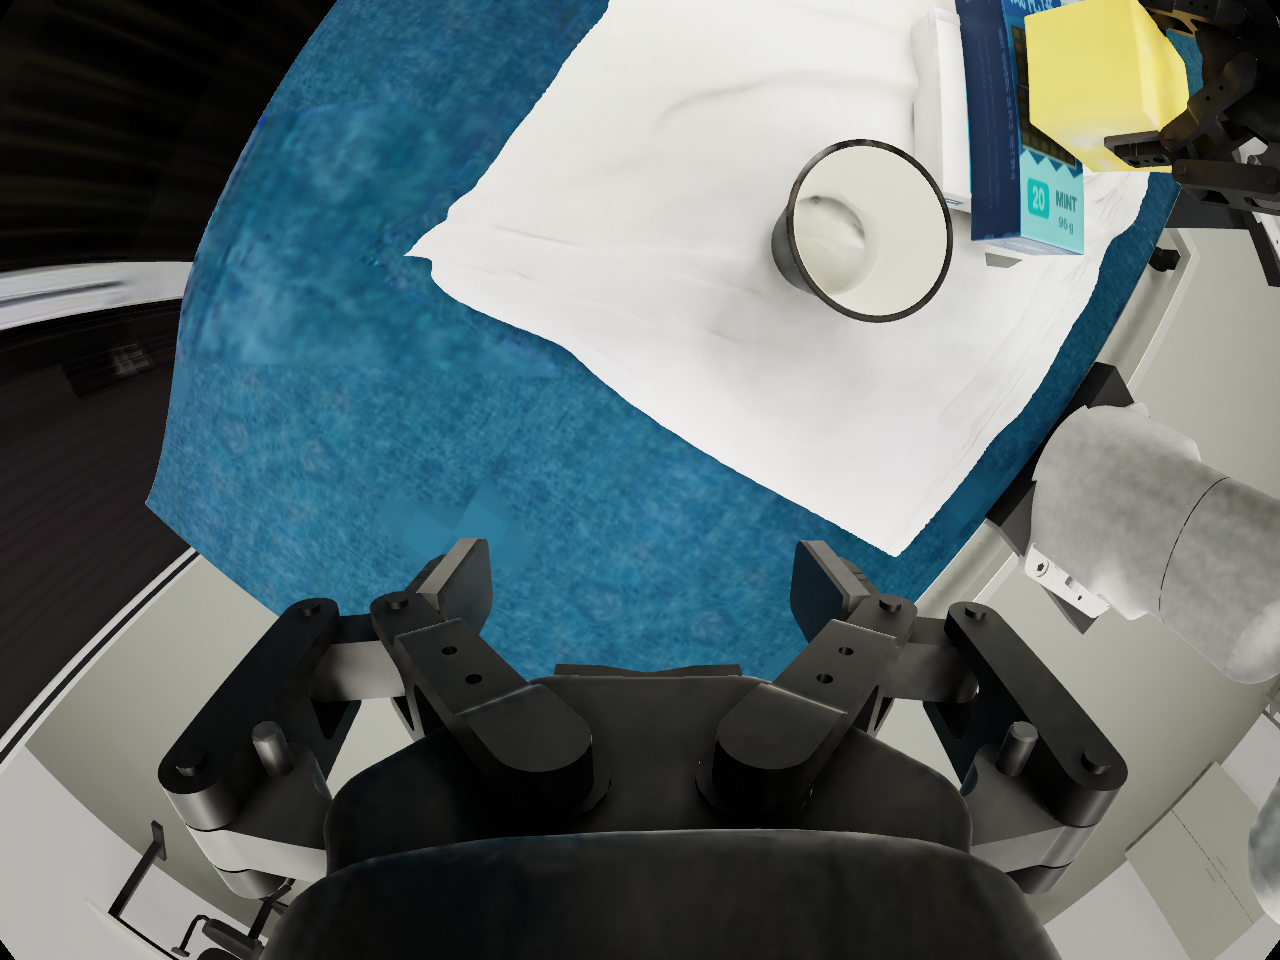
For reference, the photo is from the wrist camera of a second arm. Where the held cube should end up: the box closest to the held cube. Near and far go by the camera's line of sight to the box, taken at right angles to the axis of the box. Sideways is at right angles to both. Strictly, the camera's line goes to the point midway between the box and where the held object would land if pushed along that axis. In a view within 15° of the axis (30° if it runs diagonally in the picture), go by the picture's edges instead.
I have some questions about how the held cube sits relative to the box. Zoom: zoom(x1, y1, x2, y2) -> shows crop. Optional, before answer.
zoom(790, 0, 1220, 430)
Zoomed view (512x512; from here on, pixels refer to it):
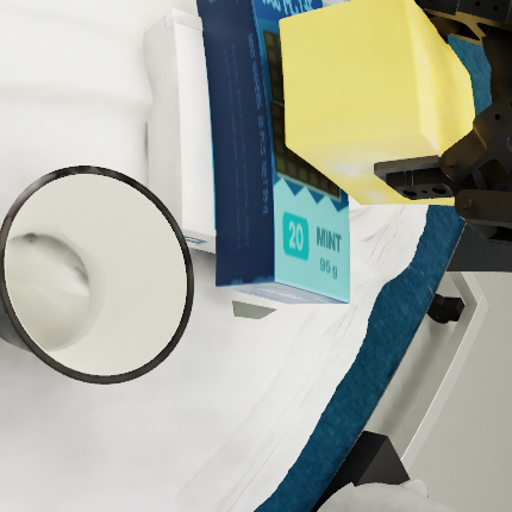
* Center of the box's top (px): [306, 111]
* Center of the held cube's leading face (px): [324, 113]
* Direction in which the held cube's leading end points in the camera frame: [-0.26, -0.33, 0.91]
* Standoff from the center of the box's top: 1.07 cm
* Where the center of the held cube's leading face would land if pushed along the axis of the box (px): [310, 118]
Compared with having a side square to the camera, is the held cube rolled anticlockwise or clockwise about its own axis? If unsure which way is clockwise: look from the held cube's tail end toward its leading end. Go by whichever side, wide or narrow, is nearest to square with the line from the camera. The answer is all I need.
Clockwise
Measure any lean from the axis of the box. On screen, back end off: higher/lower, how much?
Lower, 8.2°
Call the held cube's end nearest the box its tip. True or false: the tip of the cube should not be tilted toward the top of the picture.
True
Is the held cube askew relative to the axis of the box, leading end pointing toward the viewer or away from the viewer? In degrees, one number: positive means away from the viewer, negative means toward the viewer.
-12.0
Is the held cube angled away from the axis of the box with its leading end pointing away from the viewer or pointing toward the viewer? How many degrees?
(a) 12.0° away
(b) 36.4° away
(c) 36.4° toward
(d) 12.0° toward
d
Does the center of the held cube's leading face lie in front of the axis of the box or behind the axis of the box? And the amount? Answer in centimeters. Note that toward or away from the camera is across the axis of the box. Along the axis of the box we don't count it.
0.02 cm behind
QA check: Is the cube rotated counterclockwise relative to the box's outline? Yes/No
No
